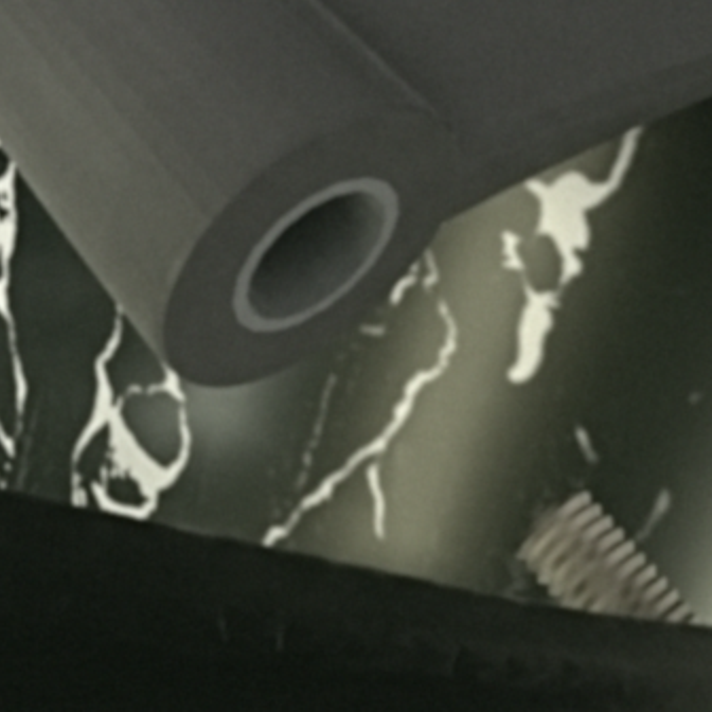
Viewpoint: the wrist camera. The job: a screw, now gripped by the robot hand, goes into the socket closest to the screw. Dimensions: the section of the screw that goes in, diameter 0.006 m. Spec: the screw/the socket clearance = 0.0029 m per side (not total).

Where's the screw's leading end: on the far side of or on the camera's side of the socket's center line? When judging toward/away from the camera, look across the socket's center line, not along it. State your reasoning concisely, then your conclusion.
Leading end at (546, 519), socket at (317, 257)
Gap along the axis ≈ 25.6 mm
Pushed straight in, it lands at (308, 250)
Its miss has a component of 10.8 px towards the camera
Scale that way ≈ 7.04 px/mm
Offset = 10.8 / 7.04 = 1.5 mm
=> camera's side
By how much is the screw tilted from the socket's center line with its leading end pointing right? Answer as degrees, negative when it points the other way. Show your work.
Leading end at (546, 519)
10 mm back along its center line: (655, 637)
If it were straight, that would be at (653, 639)
The difference has a component of 2.5 px right
At about 16.31 px/mm, that's 2.5 / 16.31 = 0.2 mm
Its tail end leans asin(0.2 / 10) = 1° that way, so its leading end points left
=> -1
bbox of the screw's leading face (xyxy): [510, 486, 583, 551]
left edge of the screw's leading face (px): (511, 551)
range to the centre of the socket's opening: 7.7 cm
